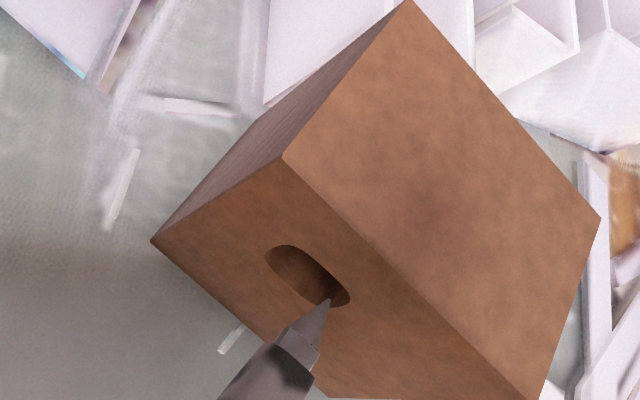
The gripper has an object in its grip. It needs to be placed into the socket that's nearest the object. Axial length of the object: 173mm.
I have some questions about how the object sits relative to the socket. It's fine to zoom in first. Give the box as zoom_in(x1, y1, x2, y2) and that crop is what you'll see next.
zoom_in(190, 160, 430, 400)
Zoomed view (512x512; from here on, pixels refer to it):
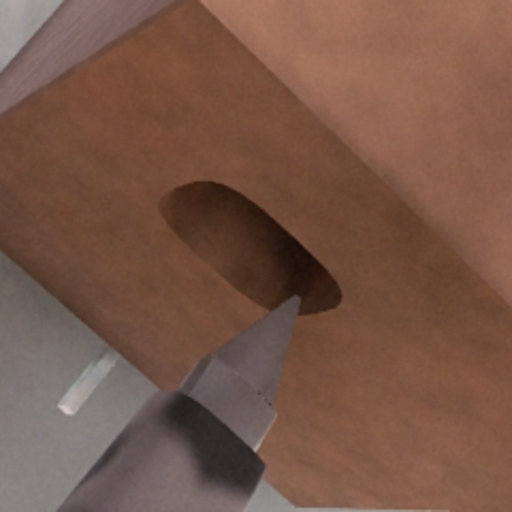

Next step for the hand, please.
Shift the object 6.5 mm left. Then guide it straight in.

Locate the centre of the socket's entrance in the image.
(248, 251)

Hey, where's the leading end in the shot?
(297, 296)

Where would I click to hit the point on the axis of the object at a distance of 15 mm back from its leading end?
(214, 422)

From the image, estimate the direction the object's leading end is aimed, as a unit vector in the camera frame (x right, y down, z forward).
[0.52, -0.68, 0.51]

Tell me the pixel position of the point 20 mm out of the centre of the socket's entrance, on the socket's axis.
(136, 419)

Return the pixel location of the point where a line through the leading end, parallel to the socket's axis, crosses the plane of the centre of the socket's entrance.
(303, 288)

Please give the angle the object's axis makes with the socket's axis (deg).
2
